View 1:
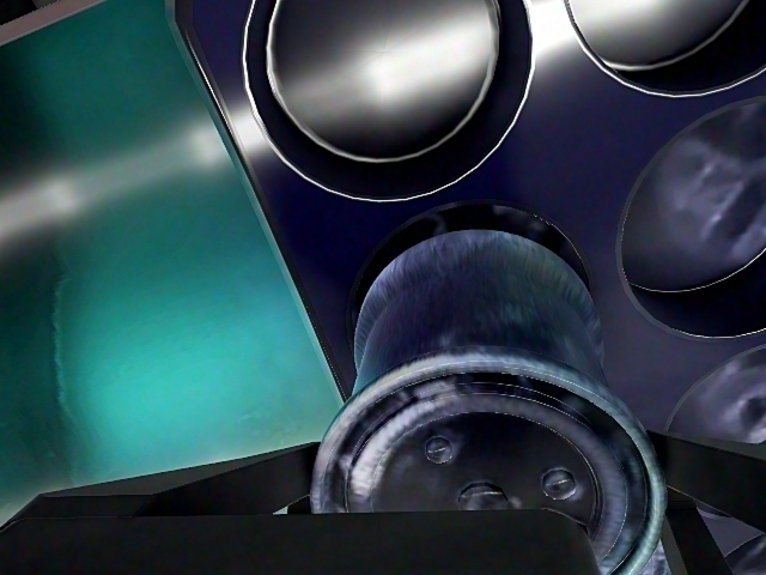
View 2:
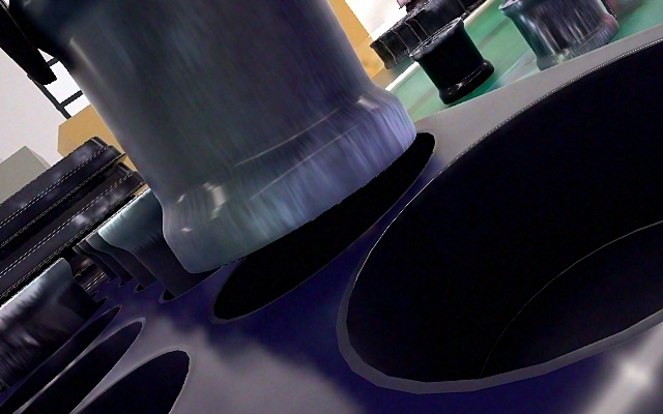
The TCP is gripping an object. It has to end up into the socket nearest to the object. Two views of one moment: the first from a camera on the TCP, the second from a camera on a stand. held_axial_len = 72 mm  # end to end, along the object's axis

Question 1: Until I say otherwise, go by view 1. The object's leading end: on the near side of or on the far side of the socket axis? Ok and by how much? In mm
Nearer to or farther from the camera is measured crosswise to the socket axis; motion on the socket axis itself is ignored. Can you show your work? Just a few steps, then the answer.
View 1: leading end at (475, 338), socket at (471, 317)
View 2: leading end at (301, 199), socket at (321, 219)
Let g be the gap along the axis, d the offset away from view 1's camera, and s the offset to the right in view 1
s ≈ -0.8 mm
In view 1 it looks 6.3 mm out along the axis: 0.47 g + 0.88 d = 6.3
In view 2 it looks 7.6 mm out along the axis: 0.97 g + 0.21 d - 0.09 s = 7.6
Solving: g = 7.0 mm, d = 3.4 mm
=> 3.4 mm to the far side
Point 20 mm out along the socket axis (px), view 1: (482, 349)
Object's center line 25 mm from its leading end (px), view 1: (477, 385)
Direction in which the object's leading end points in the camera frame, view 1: [0.10, -0.43, 0.90]
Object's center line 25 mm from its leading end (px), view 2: (252, 118)
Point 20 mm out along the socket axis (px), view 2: (273, 161)
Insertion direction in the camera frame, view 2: [0.61, 0.76, 0.22]
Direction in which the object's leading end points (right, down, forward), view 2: [0.51, 0.84, 0.19]
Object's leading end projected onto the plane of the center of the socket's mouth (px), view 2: (317, 218)
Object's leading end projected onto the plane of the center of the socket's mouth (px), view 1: (472, 327)
